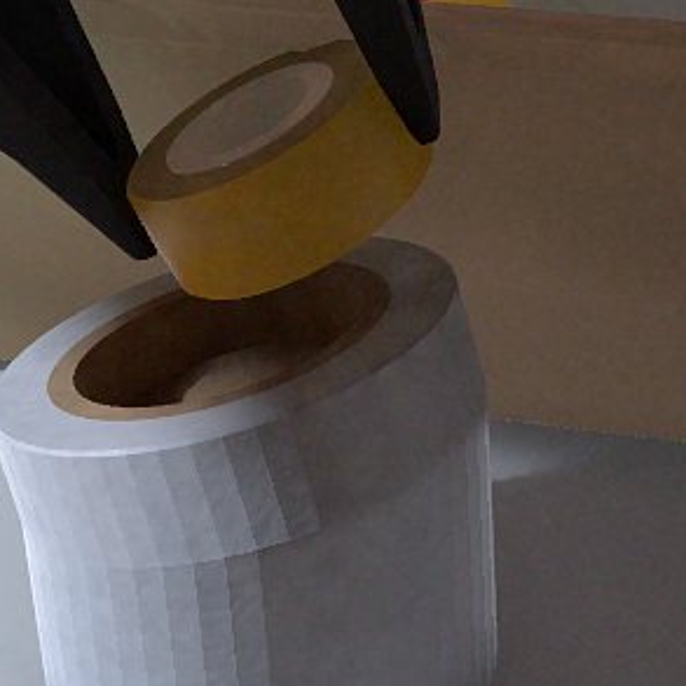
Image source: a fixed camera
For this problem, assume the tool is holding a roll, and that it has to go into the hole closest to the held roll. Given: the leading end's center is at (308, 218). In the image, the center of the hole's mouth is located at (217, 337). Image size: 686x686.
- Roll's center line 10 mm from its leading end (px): (276, 164)
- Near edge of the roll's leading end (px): (328, 269)
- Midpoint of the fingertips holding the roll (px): (288, 182)
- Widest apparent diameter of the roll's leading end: 287 px
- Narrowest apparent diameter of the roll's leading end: 104 px
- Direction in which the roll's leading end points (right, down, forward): [0.49, 0.79, 0.36]
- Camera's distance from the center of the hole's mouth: 45.4 cm
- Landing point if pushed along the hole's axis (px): (322, 266)
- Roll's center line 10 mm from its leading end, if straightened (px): (289, 157)

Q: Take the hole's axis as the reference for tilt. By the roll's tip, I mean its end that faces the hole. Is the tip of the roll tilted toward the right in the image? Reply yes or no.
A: yes

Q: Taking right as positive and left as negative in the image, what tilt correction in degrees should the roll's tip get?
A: -13°

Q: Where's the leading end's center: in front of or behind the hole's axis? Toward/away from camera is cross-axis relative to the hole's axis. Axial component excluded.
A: Behind

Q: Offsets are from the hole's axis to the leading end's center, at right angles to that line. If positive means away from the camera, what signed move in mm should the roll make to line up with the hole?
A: -16 mm

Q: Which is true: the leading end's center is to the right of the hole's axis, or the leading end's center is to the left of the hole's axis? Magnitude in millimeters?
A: 18 mm right

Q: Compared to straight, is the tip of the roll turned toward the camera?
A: No

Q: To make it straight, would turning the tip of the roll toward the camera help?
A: Yes
